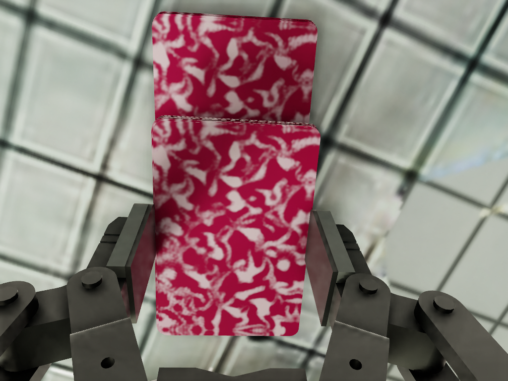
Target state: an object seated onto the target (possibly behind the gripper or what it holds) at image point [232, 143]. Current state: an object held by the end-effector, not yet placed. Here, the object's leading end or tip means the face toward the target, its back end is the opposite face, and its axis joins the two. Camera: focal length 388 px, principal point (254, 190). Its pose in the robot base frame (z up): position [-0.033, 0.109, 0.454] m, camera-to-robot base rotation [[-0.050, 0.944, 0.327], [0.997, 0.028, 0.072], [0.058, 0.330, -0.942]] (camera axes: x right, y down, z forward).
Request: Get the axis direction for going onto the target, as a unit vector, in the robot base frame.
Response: [0.00, 0.00, -1.00]
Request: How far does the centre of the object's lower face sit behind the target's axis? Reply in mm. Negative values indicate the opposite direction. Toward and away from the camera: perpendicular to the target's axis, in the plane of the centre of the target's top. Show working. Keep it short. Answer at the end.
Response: Leading end at (232, 233), target at (232, 143)
Gap along the axis ≈ 9.7 mm
Pushed straight on, it lands at (232, 223)
Its miss has a component of 79.3 px away from the viewer
Scale that way ≈ 2.4 px/mm
Offset = 79.3 / 2.4 = 33.0 mm
=> +33.0
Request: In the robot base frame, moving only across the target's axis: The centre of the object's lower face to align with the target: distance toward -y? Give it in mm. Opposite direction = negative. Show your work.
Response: Move to the right ≈ 0.8 mm, along [-0.05, 1.00, 0.00]
Move away from the viewer ≈ -33.0 mm, along [1.00, 0.05, 0.00]
y: 0.8 × 1.0 + -33.0 × 0.05 = -0.8 mm
=> +0.8
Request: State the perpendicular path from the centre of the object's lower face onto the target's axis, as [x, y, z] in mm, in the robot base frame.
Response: [-33.0, -0.8, 0.0]
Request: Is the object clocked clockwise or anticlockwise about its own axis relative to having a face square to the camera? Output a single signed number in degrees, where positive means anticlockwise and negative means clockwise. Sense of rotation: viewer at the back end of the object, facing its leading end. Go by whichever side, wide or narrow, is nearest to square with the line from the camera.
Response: -3
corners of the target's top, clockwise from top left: (150, 11), (320, 21), (298, 249), (158, 246)
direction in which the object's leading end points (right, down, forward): [-0.06, -0.34, 0.94]
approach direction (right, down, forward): [-0.06, -0.33, 0.94]
